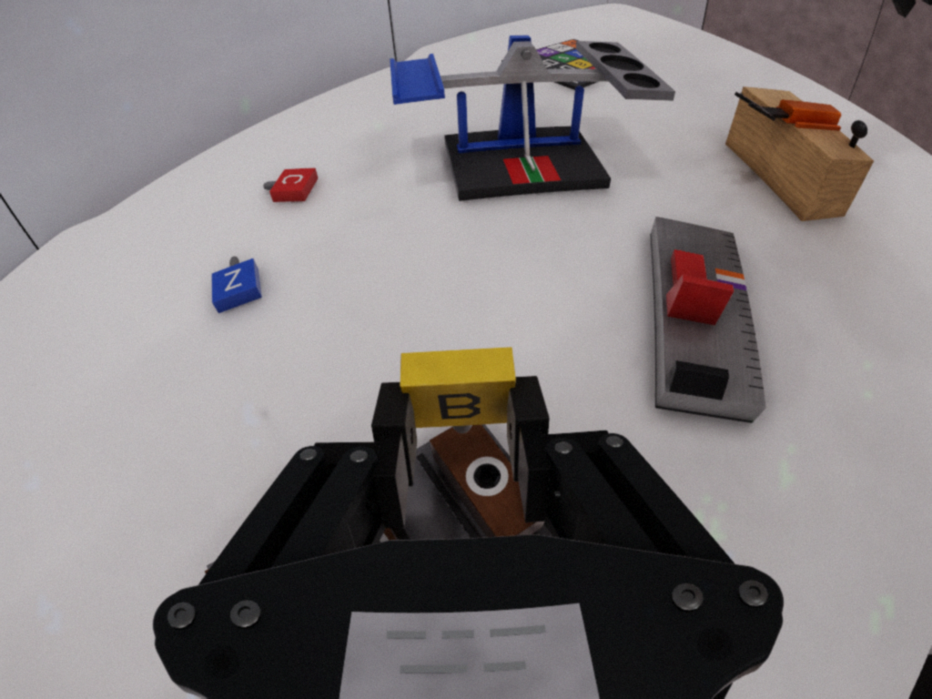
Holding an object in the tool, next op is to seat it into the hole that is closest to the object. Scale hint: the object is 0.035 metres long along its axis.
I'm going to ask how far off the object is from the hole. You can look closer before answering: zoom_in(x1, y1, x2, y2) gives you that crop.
zoom_in(380, 360, 550, 530)
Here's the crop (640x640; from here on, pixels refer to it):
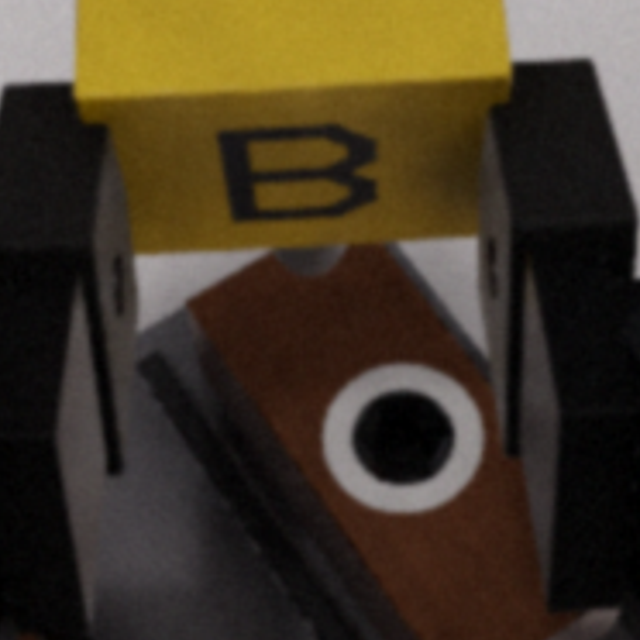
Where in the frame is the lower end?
(309, 251)
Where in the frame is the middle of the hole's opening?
(403, 437)
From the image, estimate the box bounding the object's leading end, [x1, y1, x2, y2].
[276, 220, 343, 281]
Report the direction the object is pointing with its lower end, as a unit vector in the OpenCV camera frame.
[0.03, 0.54, 0.84]
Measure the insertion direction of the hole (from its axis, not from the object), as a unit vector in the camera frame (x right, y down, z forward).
[0.03, 0.58, 0.82]
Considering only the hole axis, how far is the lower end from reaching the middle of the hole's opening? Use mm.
24.3 mm
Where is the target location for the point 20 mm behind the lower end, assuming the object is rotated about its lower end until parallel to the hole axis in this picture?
(298, 120)
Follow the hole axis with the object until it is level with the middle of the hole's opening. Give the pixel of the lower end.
(319, 370)
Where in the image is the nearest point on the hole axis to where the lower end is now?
(406, 326)
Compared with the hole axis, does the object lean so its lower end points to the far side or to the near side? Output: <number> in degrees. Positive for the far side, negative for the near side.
3
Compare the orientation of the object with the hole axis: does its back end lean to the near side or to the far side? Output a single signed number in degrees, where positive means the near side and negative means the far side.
3
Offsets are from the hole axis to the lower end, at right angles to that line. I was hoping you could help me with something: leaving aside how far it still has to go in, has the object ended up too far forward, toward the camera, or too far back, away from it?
back
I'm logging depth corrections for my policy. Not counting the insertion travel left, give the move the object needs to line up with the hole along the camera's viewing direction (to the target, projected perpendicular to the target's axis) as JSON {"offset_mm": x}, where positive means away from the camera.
{"offset_mm": -6.7}
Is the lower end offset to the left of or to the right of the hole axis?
Left
